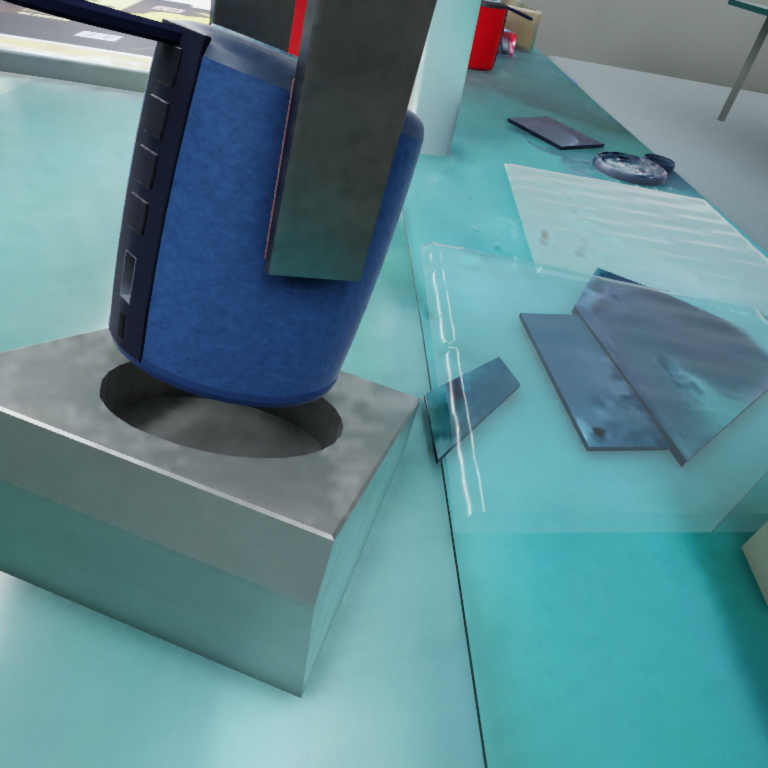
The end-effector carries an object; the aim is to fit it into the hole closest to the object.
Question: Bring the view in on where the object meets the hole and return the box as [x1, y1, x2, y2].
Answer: [0, 110, 450, 560]
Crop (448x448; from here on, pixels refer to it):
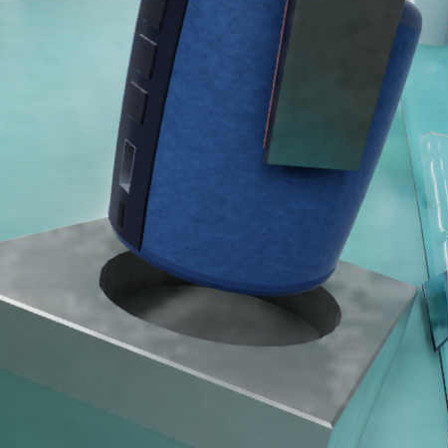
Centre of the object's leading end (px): [228, 237]
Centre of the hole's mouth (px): [227, 288]
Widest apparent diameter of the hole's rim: 245 px
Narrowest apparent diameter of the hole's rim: 92 px
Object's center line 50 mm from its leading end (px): [267, 91]
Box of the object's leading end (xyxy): [108, 188, 333, 298]
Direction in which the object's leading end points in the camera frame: [-0.34, 0.85, 0.40]
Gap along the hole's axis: 14.0 mm
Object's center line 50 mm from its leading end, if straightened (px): [259, 86]
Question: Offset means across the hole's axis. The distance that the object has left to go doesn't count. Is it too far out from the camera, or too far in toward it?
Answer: Too far out from the camera, 10.8 mm.
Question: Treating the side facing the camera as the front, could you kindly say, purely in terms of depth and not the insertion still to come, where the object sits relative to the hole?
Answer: Behind it
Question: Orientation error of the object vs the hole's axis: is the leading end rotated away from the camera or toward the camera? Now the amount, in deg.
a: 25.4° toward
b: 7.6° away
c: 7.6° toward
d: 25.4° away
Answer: b
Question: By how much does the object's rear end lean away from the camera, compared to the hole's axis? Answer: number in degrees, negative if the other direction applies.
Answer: -7.6
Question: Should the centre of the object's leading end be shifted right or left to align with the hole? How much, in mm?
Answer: Right, 3.2 mm
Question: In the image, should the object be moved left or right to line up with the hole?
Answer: Right
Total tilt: 8.1°
